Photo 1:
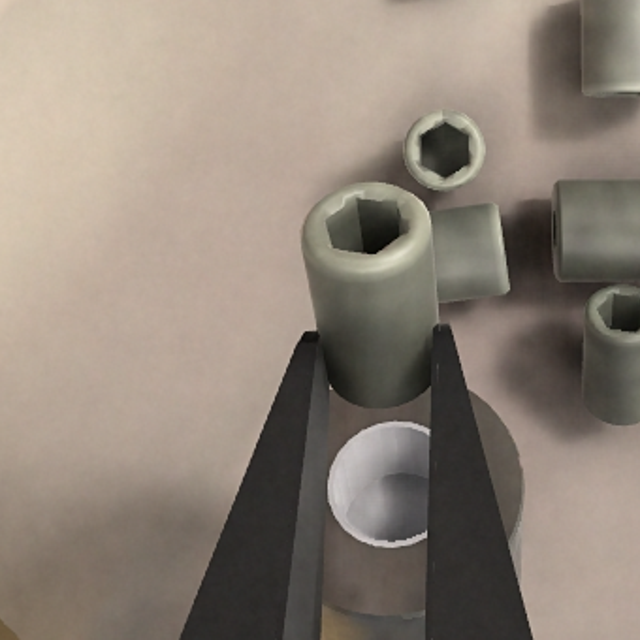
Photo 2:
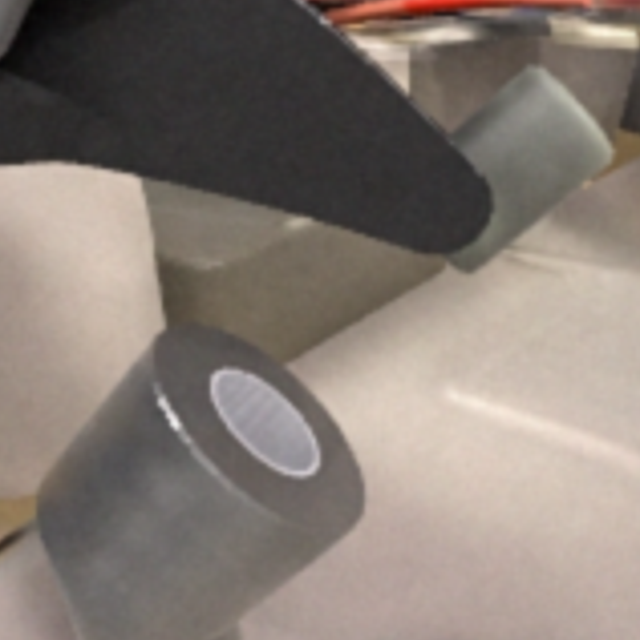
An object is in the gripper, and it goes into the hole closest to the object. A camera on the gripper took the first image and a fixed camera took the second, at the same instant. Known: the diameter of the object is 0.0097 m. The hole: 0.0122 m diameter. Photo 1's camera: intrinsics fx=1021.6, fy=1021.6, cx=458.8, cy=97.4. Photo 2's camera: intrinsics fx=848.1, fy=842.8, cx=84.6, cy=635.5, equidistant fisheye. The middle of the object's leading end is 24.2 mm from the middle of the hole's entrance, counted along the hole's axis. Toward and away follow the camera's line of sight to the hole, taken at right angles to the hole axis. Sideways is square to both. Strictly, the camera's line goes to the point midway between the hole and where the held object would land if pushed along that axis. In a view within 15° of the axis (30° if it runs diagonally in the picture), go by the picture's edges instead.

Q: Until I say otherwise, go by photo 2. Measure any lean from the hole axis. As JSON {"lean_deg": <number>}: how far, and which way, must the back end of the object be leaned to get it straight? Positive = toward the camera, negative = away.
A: {"lean_deg": 3}
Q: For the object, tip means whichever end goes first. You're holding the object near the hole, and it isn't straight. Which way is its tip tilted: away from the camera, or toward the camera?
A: toward
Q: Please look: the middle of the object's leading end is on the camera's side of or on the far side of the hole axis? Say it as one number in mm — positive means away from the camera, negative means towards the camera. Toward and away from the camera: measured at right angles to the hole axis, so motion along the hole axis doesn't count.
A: -1.7
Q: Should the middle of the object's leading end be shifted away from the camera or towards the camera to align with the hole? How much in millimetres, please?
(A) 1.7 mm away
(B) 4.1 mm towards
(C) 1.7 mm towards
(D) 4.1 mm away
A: A
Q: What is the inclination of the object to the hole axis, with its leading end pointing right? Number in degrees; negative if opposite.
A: -4
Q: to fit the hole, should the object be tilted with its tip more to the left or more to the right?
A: right
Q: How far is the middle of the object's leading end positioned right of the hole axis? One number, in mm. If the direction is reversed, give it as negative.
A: -1.6
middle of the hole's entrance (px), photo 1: (393, 481)
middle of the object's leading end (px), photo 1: (384, 364)
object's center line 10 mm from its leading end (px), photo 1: (373, 282)
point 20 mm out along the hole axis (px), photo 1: (379, 370)
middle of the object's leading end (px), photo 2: (427, 233)
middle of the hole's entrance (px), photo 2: (266, 420)
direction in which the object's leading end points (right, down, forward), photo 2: [-0.59, 0.46, 0.67]
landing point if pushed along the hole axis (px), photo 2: (248, 414)
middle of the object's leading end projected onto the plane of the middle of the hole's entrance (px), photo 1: (401, 502)
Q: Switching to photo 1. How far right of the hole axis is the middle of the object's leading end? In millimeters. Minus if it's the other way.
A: 0.5
